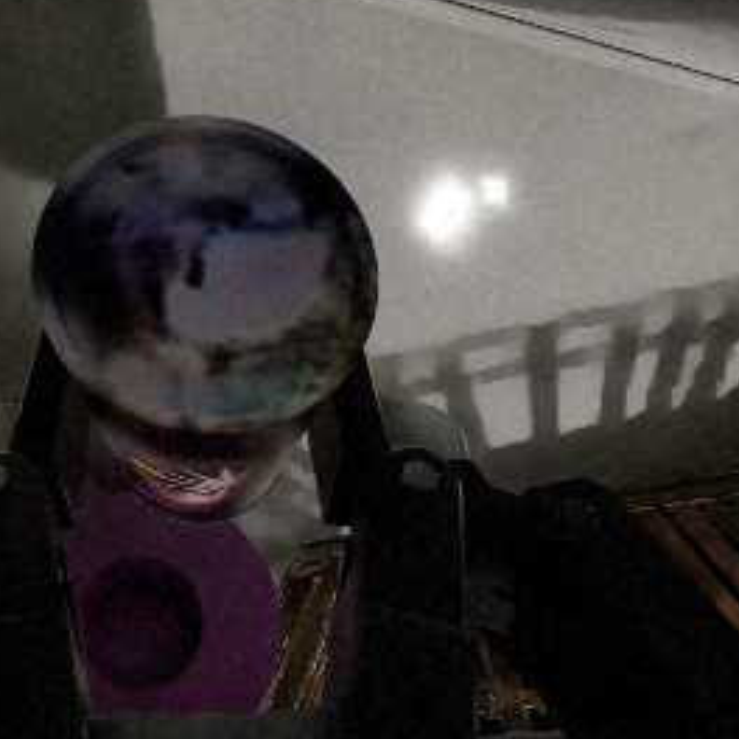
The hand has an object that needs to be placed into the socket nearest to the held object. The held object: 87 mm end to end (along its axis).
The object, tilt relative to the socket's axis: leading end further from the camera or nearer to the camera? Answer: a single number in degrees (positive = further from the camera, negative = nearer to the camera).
19

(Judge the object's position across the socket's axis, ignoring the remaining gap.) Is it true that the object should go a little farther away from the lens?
No

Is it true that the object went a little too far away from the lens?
Yes

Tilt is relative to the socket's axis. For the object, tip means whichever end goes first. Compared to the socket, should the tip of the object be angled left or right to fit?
Left.

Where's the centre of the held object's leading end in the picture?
[197, 432]

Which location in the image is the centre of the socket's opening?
[139, 618]

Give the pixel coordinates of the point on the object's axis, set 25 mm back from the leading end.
[198, 405]

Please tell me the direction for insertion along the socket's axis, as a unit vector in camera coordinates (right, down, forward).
[0.00, 0.61, 0.79]

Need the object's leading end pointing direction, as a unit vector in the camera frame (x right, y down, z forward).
[-0.01, 0.33, 0.95]

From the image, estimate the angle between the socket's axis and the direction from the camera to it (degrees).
18

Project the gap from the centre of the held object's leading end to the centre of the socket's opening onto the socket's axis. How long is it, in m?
Unclear at this size: about 0.0770 to 0.1030 m. A closer look would help.

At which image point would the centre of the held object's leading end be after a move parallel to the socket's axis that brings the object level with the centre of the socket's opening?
[199, 578]

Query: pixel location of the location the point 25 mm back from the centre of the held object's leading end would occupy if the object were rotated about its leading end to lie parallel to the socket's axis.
[196, 369]
